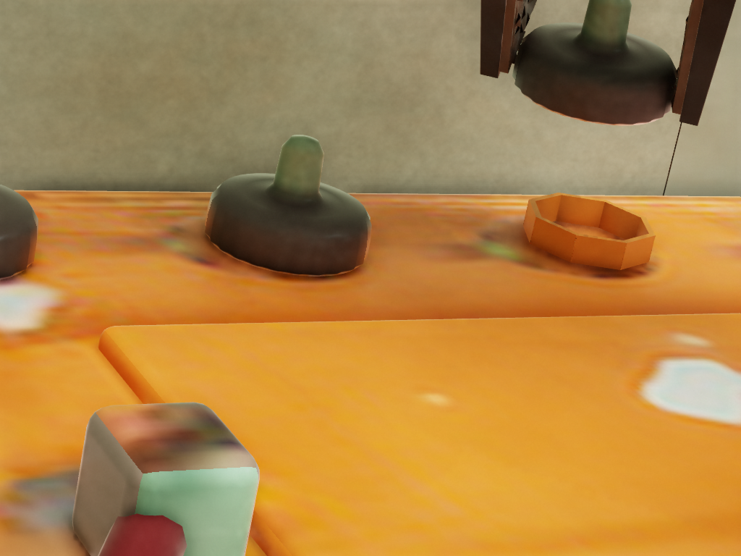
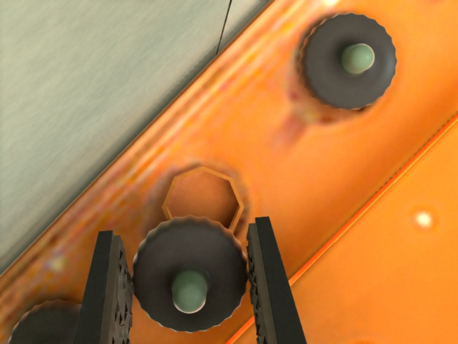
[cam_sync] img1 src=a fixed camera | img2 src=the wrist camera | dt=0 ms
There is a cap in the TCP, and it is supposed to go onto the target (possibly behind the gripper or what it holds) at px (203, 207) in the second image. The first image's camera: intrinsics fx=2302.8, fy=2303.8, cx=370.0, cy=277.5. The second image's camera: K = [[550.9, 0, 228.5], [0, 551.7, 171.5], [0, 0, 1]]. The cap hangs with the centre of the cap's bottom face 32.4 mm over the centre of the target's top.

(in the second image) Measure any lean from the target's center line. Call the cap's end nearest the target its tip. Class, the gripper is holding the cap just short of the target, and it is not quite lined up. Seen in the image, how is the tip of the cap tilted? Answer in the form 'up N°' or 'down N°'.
up 6°
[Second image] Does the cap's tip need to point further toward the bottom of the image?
Yes
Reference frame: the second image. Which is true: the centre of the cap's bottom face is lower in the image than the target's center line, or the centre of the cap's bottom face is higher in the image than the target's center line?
lower
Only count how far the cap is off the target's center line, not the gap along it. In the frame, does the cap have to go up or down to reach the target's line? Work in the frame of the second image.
It has to go up in the frame.
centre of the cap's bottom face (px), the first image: (591, 93)
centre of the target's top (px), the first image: (591, 217)
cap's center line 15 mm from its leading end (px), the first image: (604, 30)
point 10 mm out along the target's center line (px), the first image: (601, 177)
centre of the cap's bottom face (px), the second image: (190, 268)
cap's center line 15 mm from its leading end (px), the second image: (189, 287)
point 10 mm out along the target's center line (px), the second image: (203, 211)
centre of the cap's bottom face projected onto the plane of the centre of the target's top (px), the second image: (191, 245)
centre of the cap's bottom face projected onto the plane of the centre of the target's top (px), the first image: (559, 229)
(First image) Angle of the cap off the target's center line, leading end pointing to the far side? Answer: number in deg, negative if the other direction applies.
+6
